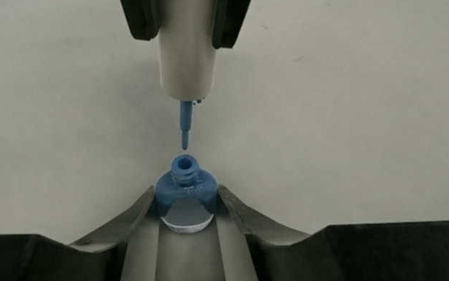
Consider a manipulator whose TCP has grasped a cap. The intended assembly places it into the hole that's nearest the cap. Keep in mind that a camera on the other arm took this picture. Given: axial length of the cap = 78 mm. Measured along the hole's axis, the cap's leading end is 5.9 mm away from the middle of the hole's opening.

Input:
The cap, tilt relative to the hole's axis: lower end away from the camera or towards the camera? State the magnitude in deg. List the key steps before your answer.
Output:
If it were straight, the cap would be seen about 40° from end-on
It's seen about 37° from end-on
Its back end leans 40 - 37 = 3° towards the camera, so its lower end points away from the camera
=> Away, 3 degrees
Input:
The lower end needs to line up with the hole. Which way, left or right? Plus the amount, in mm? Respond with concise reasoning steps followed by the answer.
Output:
Lower end at [184, 149], hole at [184, 163]
Gap along the axis ≈ 5.9 mm
Pushed straight in, it lands at [185, 157]
Its miss has a component of 0.5 px right
Scale that way ≈ 2.27 px/mm
Offset = 0.5 / 2.27 = 0.2 mm
=> Left, 0.2 mm
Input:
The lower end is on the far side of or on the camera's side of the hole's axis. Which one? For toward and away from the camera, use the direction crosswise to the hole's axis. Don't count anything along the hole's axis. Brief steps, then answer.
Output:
Lower end at [184, 149], hole at [184, 163]
Gap along the axis ≈ 5.9 mm
Pushed straight in, it lands at [185, 157]
Its miss has a component of 5.7 px away from the camera
Scale that way ≈ 1.8 px/mm
Offset = 5.7 / 1.8 = 3.2 mm
=> Far side
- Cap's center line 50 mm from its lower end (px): [188, 34]
